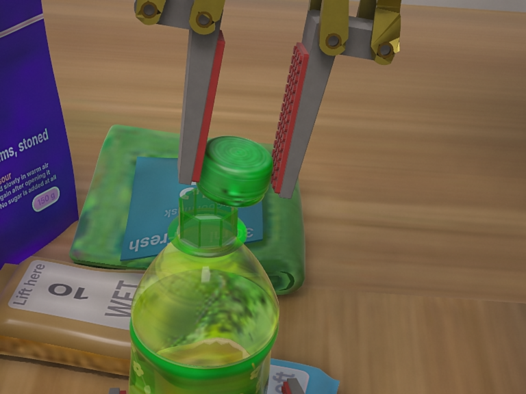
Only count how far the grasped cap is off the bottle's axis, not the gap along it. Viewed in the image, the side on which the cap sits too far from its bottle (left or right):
Right
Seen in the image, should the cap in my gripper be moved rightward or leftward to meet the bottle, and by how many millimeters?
Leftward, 8.5 mm
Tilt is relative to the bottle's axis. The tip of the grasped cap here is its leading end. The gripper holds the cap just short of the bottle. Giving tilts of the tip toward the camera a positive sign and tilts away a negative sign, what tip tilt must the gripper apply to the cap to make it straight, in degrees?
-2.5°
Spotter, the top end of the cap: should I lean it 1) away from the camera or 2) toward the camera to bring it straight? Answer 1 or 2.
2
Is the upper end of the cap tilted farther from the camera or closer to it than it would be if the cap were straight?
farther
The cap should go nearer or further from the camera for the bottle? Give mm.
Nearer, 7.4 mm.
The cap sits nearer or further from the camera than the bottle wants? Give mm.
Further, 7.4 mm.
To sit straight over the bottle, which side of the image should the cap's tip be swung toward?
Right
